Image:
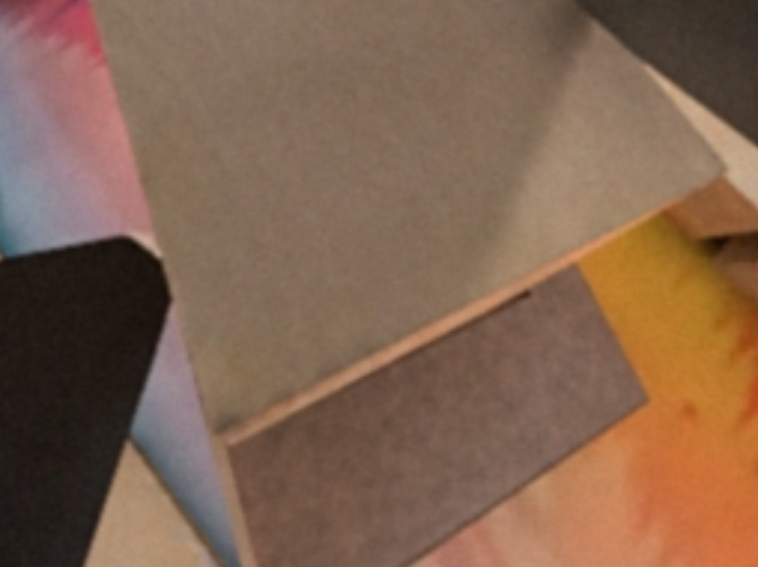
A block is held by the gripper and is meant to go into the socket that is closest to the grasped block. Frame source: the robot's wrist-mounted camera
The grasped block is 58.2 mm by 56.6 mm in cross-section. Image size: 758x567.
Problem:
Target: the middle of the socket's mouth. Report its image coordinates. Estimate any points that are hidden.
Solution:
(369, 216)
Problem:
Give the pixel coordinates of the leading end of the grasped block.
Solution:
(325, 216)
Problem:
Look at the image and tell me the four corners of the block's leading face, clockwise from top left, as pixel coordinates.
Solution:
(140, 143), (388, 65), (518, 293), (228, 446)
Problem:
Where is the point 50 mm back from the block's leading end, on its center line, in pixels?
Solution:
(371, 83)
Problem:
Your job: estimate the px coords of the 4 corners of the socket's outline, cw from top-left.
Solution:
(202, 135), (424, 77), (532, 295), (288, 417)
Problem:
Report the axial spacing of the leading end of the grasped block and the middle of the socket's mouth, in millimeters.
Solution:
10.1 mm
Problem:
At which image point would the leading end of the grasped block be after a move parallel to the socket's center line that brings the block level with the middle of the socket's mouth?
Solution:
(314, 229)
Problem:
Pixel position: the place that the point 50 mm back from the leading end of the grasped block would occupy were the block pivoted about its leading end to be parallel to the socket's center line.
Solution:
(419, 110)
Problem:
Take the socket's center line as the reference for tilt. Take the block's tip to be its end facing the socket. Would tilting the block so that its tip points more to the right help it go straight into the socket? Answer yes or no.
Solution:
no
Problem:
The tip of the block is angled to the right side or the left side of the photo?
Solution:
It is angled to the right side.
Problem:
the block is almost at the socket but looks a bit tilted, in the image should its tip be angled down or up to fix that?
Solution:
its tip should be angled up.
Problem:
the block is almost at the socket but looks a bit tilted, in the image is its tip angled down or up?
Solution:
its tip is angled down.
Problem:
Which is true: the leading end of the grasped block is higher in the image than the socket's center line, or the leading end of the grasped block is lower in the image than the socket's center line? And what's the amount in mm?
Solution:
Lower, 3.8 mm
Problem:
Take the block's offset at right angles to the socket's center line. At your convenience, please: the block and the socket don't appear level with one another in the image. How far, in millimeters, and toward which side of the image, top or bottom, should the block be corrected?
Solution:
Toward the top, 3.8 mm
